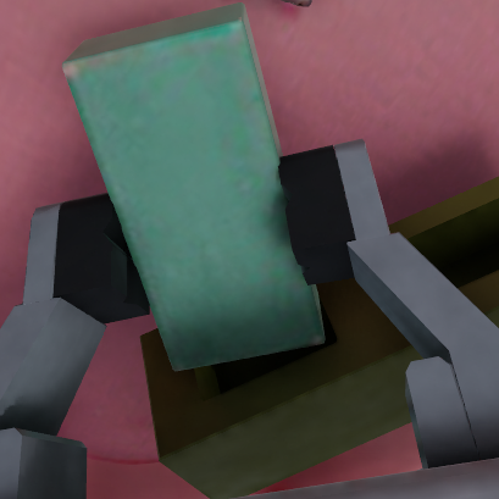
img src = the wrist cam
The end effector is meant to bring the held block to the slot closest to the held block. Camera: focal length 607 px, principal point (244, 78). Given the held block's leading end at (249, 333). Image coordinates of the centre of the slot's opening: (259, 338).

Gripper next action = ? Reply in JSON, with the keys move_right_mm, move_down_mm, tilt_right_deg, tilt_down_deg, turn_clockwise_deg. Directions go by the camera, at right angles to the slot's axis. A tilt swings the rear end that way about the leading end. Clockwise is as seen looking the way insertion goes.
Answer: {"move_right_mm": -0.8, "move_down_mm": -3.3, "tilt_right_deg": -2, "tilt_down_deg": 23, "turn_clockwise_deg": -11}
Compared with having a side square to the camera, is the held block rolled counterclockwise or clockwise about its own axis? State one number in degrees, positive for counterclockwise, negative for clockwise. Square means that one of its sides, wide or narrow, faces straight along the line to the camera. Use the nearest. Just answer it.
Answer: -13
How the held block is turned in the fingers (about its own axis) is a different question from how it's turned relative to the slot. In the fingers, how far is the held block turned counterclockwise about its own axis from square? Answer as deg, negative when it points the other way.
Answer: 1
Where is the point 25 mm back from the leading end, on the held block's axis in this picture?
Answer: (215, 224)
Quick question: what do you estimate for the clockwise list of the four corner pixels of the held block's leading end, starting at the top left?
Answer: (181, 322), (318, 295), (326, 345), (173, 373)
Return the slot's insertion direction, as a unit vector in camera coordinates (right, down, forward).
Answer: [0.30, 0.70, 0.65]
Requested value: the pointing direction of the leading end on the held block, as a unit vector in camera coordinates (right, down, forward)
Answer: [0.24, 0.92, 0.32]
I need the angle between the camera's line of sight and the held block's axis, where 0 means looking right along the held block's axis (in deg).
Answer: 49
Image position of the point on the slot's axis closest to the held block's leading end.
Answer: (245, 317)
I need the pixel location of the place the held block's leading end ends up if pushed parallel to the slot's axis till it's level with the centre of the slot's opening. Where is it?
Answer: (263, 354)
